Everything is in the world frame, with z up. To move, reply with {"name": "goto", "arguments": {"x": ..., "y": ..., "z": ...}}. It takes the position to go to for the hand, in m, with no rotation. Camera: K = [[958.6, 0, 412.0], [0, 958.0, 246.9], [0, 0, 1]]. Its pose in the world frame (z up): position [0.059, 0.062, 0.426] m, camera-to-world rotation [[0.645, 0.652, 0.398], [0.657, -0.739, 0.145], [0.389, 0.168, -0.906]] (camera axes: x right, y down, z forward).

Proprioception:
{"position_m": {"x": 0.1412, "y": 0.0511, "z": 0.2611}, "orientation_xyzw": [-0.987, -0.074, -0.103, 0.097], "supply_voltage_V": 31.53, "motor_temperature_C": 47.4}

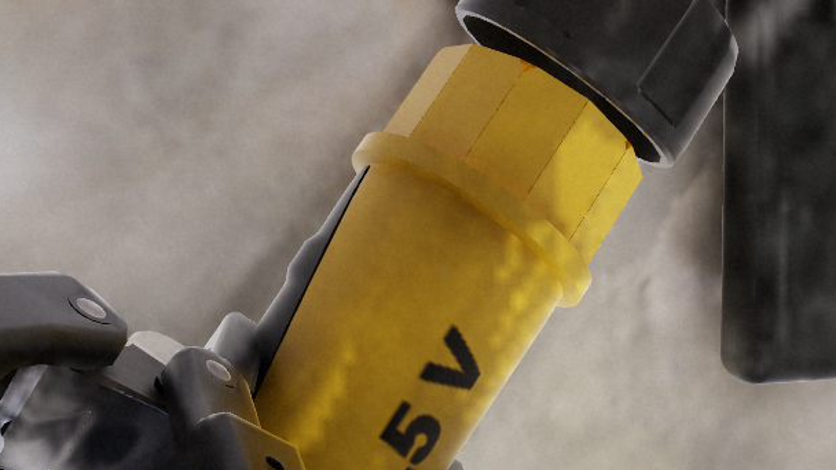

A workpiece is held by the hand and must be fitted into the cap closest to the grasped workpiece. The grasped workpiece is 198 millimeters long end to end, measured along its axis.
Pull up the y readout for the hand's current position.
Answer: 0.0511 m
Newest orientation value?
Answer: [-0.987, -0.074, -0.103, 0.097]
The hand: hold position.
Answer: {"name": "goto", "arguments": {"x": 0.1412, "y": 0.0511, "z": 0.2611}}
